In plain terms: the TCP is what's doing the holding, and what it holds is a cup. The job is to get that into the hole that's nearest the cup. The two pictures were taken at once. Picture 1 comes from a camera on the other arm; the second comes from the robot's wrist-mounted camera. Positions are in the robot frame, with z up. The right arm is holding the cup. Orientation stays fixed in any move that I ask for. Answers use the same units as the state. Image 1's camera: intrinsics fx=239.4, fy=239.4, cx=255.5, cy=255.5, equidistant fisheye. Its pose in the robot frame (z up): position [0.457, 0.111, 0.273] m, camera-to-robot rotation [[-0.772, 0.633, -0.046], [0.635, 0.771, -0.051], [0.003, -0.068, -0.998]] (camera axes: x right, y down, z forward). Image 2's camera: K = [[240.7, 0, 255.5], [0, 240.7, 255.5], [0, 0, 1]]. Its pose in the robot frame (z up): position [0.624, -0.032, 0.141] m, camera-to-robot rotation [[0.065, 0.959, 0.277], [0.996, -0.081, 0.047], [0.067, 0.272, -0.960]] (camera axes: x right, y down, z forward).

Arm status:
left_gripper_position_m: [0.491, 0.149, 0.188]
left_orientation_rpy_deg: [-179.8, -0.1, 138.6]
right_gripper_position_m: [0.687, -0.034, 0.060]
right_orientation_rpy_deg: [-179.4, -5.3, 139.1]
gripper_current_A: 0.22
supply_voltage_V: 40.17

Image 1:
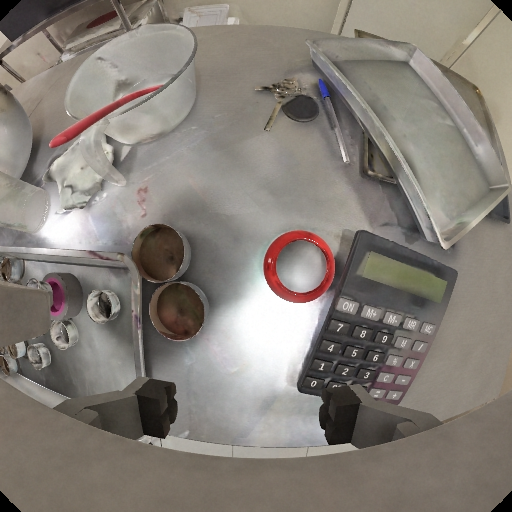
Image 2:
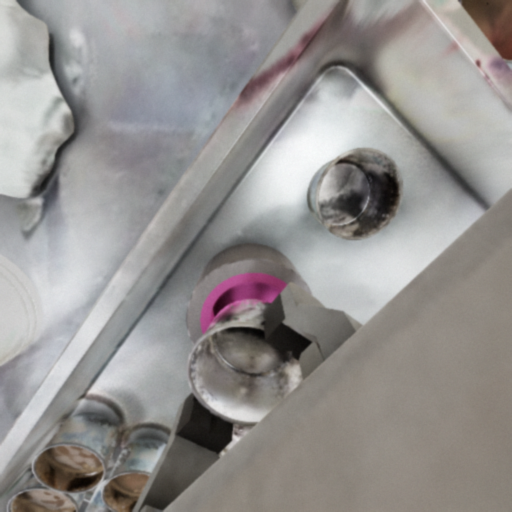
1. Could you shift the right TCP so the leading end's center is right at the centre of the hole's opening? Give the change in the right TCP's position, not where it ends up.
[0.000, 0.000, -0.014]
